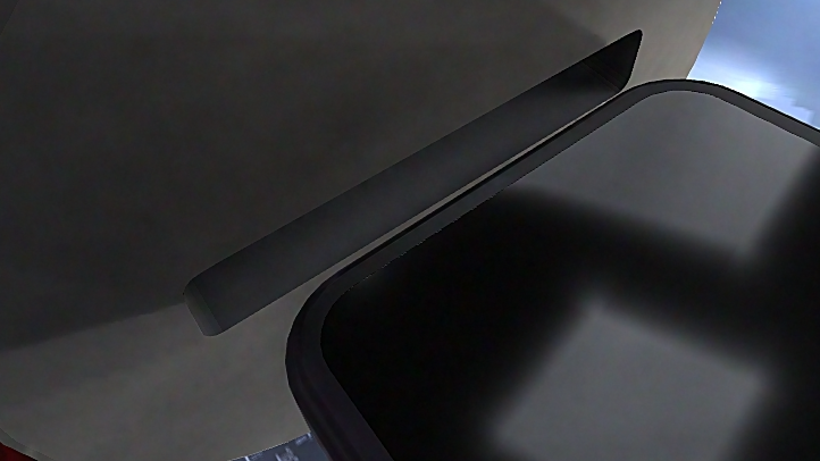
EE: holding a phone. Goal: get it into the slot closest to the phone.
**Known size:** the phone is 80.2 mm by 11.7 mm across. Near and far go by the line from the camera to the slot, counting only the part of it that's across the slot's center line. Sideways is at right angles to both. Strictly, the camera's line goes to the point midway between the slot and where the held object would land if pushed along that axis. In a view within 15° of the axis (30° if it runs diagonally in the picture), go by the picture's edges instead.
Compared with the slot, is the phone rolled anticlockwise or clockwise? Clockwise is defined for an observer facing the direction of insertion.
Anticlockwise

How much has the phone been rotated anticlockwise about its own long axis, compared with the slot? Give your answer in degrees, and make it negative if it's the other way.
2

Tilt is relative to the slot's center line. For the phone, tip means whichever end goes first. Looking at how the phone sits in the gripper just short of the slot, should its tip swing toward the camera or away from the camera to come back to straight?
Its tip should swing 10° toward the camera.

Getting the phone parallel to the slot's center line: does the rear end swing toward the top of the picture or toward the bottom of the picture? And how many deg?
5° down

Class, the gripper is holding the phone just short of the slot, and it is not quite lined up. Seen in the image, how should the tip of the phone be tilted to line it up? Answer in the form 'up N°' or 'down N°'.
up 5°

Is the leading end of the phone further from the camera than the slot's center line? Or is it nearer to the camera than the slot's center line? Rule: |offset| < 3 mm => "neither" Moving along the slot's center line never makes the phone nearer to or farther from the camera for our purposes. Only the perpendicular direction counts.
Further

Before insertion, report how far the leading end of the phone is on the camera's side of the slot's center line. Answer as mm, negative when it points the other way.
-5.2
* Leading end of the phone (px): (493, 194)
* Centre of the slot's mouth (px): (451, 165)
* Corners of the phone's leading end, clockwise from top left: (295, 289), (643, 72), (639, 124), (315, 339)
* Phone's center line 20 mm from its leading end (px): (590, 271)
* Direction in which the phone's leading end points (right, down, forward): [-0.58, -0.45, 0.68]
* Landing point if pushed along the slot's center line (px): (468, 170)
